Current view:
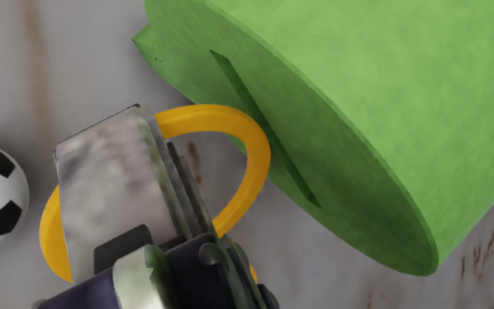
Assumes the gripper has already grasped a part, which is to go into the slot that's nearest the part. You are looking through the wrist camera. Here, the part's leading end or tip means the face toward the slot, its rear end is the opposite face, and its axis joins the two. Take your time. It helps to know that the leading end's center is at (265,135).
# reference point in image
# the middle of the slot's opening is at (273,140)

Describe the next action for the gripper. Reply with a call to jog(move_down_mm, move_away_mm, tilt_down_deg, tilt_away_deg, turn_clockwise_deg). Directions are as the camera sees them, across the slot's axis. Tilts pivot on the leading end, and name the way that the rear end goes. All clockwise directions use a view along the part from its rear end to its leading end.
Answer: jog(2.4, -0.4, 10, -4, -15)

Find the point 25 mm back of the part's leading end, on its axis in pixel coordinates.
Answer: (184,190)

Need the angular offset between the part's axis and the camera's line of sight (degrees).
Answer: 81

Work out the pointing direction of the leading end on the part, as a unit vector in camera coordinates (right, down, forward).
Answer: [0.83, -0.56, 0.10]

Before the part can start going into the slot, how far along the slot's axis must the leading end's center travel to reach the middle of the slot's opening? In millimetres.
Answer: 0.6 mm

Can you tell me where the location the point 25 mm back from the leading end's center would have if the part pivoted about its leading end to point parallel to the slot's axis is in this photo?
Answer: (196,204)

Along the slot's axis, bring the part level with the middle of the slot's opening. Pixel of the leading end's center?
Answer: (266,134)

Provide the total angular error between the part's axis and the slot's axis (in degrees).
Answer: 11
